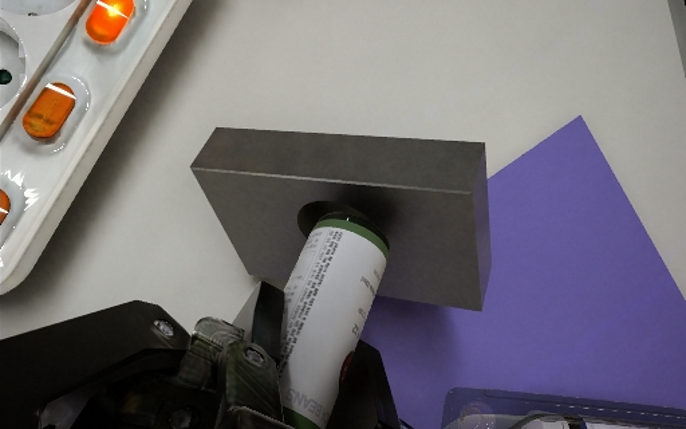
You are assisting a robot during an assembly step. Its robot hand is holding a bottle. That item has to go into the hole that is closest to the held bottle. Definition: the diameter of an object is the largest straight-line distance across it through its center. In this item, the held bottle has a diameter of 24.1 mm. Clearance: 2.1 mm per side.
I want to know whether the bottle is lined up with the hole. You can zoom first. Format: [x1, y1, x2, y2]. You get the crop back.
[200, 69, 560, 429]
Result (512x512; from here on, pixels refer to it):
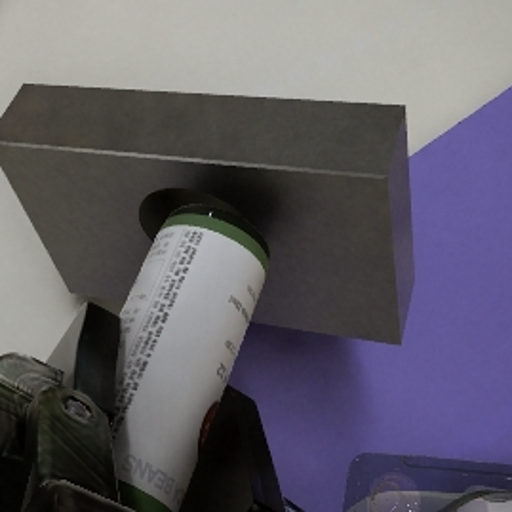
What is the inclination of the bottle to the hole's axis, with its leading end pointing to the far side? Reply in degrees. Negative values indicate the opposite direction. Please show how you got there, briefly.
If it were straight, the bottle would be seen about 55° from end-on
It's seen about 60° from end-on
Its tail end leans 60 - 55 = 5° to the far side, so its leading end points to the near side
=> -5
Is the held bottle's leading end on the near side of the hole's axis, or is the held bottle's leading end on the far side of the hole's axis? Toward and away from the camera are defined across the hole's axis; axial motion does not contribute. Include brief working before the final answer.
Leading end at (220, 233), hole at (198, 231)
Gap along the axis ≈ 4.3 mm
Pushed straight in, it lands at (226, 218)
Its miss has a component of 23.4 px to the near side
Scale that way ≈ 2.67 px/mm
Offset = 23.4 / 2.67 = 8.8 mm
=> Near side
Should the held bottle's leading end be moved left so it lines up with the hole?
Yes
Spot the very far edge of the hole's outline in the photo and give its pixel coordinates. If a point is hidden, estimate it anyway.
(185, 263)
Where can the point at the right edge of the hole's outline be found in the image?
(257, 255)
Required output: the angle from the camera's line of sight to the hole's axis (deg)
55°
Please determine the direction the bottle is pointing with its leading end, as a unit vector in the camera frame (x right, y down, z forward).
[0.35, -0.79, 0.51]
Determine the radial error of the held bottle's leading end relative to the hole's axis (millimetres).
9.9 mm
